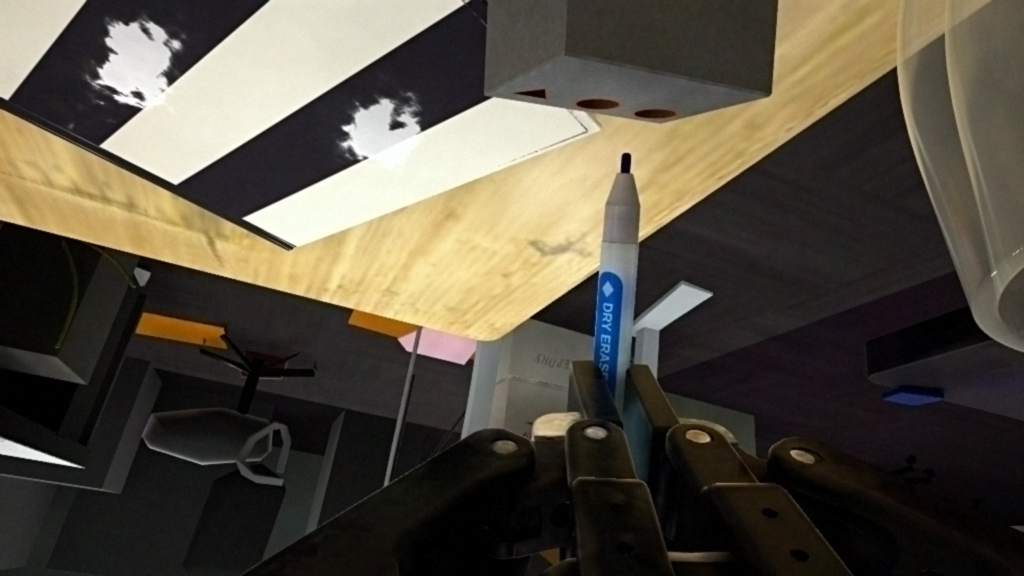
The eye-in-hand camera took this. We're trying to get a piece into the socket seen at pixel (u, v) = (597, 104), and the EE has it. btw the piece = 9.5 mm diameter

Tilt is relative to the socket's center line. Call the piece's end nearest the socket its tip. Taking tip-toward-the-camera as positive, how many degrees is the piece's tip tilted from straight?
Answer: 5.9 degrees
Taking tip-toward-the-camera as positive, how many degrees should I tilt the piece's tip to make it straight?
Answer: -5.9 degrees
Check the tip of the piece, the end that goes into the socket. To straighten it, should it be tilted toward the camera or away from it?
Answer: Away from it
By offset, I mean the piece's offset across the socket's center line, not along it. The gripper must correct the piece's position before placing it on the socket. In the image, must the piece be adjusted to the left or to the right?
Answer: To the left
